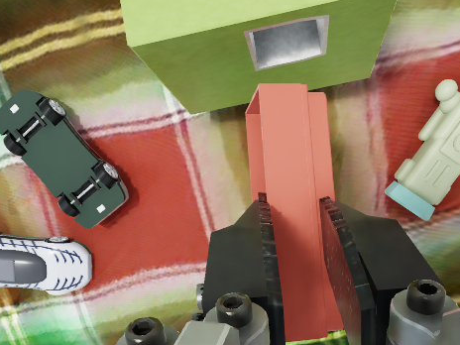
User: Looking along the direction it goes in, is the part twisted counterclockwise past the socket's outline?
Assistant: No.

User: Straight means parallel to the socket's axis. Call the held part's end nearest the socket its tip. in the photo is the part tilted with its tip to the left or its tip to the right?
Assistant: right

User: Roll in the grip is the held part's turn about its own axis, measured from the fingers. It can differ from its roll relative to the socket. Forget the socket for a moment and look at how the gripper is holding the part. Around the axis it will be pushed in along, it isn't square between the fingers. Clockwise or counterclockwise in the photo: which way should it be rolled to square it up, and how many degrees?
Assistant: counterclockwise, 11 degrees

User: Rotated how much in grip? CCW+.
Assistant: -11°

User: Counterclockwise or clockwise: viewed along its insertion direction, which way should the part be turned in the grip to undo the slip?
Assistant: It should be turned counterclockwise in the grip.

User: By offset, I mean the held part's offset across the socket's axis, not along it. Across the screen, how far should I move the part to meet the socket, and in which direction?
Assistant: 4.2 mm to the right

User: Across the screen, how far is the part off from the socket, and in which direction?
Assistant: 4.2 mm to the left
